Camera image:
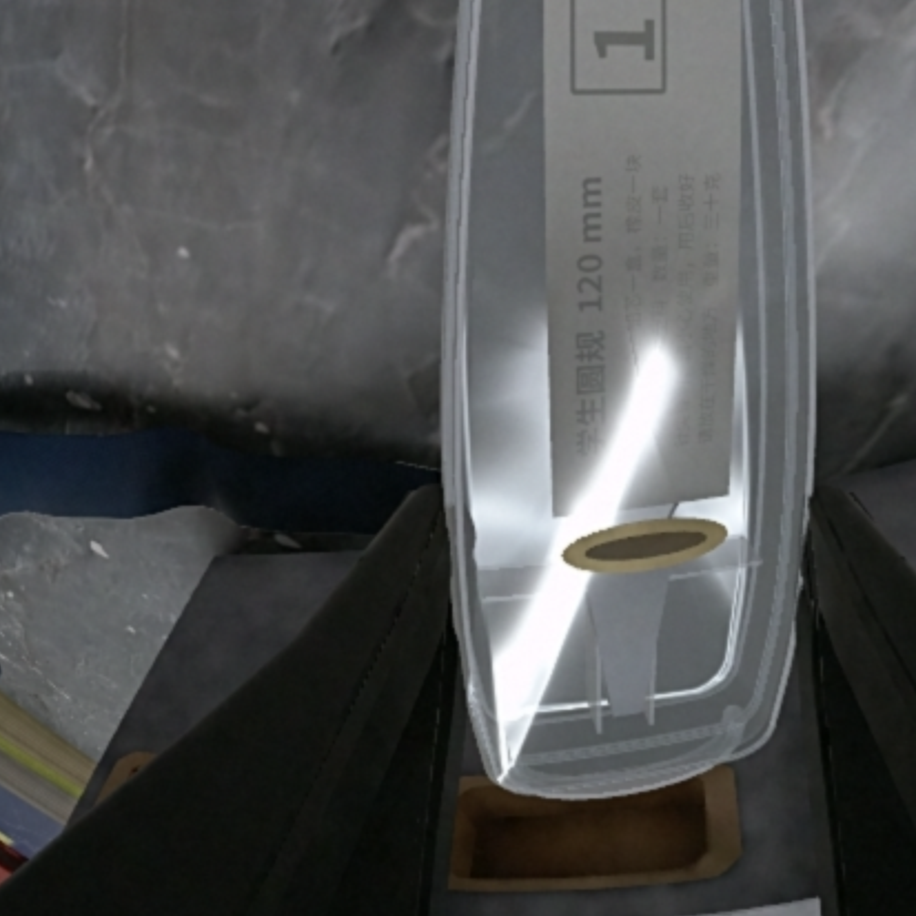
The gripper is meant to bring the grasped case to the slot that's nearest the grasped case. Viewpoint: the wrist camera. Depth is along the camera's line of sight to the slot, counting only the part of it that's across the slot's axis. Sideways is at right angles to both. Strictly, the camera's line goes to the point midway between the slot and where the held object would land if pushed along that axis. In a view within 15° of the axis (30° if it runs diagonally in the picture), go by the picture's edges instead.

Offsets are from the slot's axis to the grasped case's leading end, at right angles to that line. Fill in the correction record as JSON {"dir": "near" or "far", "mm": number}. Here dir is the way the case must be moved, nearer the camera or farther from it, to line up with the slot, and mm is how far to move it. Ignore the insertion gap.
{"dir": "near", "mm": 1.3}
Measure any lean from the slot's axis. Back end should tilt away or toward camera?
toward
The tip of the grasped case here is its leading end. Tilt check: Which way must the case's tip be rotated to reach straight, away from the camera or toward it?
The tip must be rotated 4.6° away from the camera.
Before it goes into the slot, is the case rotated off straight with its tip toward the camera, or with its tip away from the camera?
It's rotated with its tip toward the camera.
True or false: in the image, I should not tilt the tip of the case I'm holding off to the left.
True
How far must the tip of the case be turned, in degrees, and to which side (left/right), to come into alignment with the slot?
15.7 degrees, right
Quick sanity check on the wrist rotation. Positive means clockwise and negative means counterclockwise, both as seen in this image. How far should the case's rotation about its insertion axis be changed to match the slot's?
15.3°
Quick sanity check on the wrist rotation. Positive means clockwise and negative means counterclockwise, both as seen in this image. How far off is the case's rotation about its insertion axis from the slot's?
-15.3°
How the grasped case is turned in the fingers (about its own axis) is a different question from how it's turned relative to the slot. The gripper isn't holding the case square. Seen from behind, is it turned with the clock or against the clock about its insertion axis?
It's turned against the clock.
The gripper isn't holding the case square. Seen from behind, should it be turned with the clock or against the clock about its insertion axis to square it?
It should be turned with the clock.
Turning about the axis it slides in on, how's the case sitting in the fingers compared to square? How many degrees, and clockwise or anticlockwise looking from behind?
14.0 degrees anticlockwise
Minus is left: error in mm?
9.7 mm
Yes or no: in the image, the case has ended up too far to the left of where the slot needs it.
No
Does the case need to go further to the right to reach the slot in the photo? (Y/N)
N
